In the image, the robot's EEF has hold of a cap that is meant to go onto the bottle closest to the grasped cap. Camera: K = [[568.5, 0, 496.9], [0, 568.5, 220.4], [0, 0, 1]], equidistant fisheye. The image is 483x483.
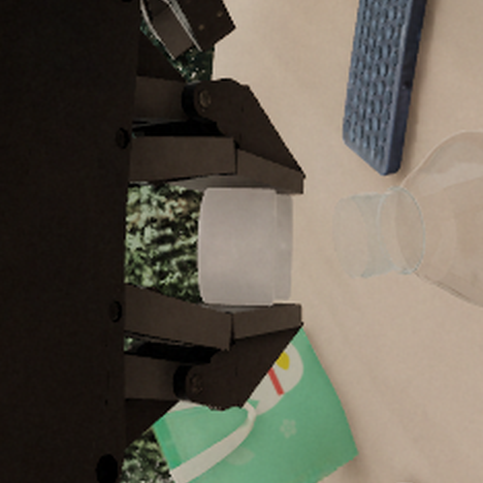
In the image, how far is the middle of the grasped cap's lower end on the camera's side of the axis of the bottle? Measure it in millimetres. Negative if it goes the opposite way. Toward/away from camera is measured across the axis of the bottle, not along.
8

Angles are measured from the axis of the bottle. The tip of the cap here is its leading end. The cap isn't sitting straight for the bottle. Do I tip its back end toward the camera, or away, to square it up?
Toward

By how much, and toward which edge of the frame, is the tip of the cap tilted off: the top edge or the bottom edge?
10° toward the bottom edge

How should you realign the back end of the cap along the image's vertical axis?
Tilt it down
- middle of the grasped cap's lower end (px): (289, 247)
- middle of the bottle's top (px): (355, 237)
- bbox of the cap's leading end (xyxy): [287, 195, 292, 300]
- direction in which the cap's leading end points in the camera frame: [0.92, 0.04, 0.40]
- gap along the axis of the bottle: 25 mm
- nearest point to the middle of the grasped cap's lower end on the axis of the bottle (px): (281, 248)
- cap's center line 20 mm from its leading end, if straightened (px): (221, 258)
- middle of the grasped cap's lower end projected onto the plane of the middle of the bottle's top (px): (366, 236)
